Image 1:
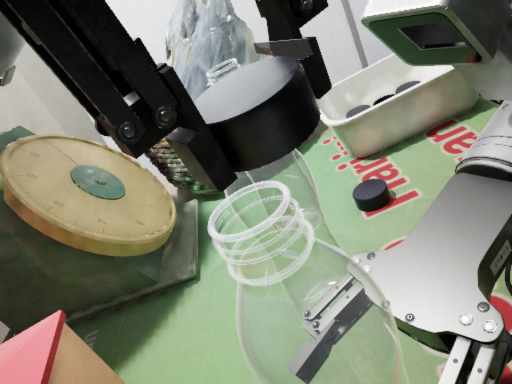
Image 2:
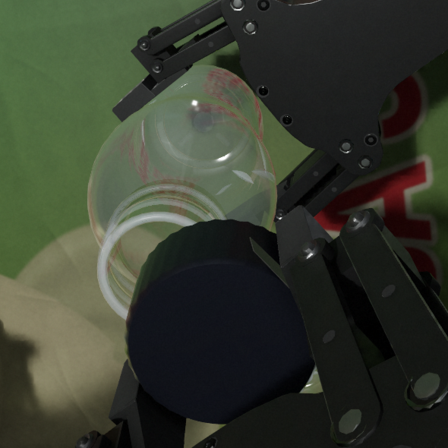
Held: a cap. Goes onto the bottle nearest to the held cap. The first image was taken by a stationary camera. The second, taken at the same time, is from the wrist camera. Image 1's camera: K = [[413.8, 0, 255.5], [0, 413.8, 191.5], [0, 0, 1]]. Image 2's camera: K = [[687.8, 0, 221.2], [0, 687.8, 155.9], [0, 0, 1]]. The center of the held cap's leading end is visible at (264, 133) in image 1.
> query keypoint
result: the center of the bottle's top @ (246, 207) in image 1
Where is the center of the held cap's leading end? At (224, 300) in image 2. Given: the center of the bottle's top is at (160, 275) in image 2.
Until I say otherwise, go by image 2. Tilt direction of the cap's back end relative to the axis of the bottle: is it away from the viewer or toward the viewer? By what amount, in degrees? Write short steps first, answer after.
If it were straight, the cap would be seen about 26° from end-on
It's seen about 32° from end-on
Its back end leans 32 - 26 = 6° away from the viewer, so its leading end points toward the viewer
Final answer: away, 6 deg
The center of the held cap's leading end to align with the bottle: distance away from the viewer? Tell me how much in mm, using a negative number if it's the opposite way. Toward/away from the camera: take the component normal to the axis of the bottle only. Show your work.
Image 2: leading end at (224, 300), bottle at (160, 275)
Image 1: leading end at (264, 133), bottle at (246, 207)
Let g be the gap along the axis, d the offset away from image 2's camera, and s the offset to the right in image 2
s ≈ 16.2 mm
In image 2 it looks 1.5 mm out along the axis: 0.43 g + 0.9 d - 0.09 s = 1.5
In image 1 it looks 18.6 mm out along the axis: 0.88 g - 0.41 d - 0.24 s = 18.6
Solving: g = 22.2 mm, d = -7.3 mm
Final answer: 7.3
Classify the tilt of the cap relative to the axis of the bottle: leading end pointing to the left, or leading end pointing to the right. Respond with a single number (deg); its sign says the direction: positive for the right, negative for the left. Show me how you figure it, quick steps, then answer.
Leading end at (224, 300)
10 mm back along its center line: (223, 325)
If it were straight, that would be at (222, 321)
The difference has a component of 1.4 px to the right
At about 4.73 px/mm, that's 1.4 / 4.73 = 0.3 mm
Its back end leans asin(0.3 / 10) = 2° that way, so its leading end points to the left
Final answer: -2
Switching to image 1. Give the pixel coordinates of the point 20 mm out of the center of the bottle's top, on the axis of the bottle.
(221, 162)
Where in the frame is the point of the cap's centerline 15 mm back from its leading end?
(244, 95)
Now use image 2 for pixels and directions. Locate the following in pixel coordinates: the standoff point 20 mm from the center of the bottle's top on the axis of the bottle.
(150, 311)
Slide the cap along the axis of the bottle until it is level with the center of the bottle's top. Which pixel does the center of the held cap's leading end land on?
(227, 261)
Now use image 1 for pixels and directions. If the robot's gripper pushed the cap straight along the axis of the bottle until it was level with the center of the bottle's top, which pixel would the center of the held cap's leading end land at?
(289, 185)
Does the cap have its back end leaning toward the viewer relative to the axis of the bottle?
yes
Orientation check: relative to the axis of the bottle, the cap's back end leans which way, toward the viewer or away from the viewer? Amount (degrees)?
toward, 5 deg
